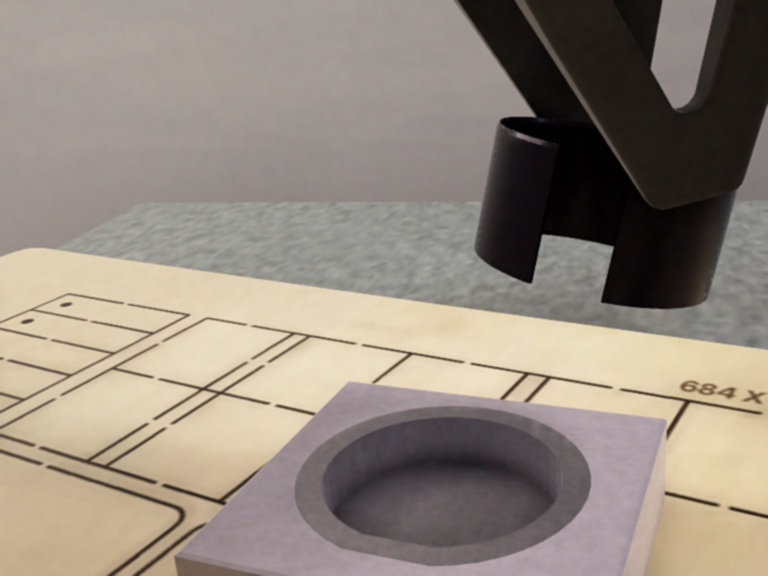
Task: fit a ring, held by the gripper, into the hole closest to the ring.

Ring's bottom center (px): (589, 266)
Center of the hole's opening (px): (440, 474)
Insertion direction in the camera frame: [0.08, 0.94, 0.34]
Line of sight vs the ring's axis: 76°
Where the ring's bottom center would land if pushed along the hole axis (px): (589, 444)
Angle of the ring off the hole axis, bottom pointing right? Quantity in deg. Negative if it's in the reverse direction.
-13
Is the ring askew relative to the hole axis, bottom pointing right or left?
Left
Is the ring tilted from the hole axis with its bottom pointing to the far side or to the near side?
Near side
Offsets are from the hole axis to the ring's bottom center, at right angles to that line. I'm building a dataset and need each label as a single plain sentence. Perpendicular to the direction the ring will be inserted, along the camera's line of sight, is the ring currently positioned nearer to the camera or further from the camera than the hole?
It is positioned further from the camera.
